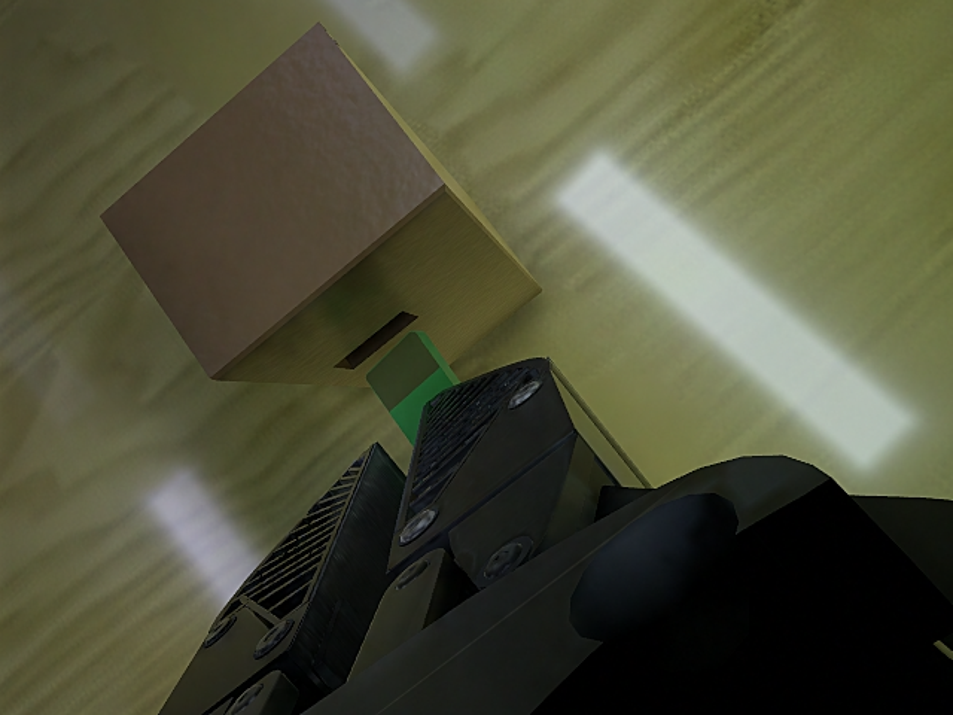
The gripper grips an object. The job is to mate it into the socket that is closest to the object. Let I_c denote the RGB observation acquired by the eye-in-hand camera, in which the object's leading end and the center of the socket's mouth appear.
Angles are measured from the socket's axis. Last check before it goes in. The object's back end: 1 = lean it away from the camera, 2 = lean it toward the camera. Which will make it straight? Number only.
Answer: 2
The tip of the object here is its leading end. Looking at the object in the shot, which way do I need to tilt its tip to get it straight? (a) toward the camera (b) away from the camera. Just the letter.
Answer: b
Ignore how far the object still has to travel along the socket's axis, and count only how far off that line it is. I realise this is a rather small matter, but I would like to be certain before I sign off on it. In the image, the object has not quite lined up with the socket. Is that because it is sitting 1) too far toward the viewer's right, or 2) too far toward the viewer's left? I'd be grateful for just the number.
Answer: 1
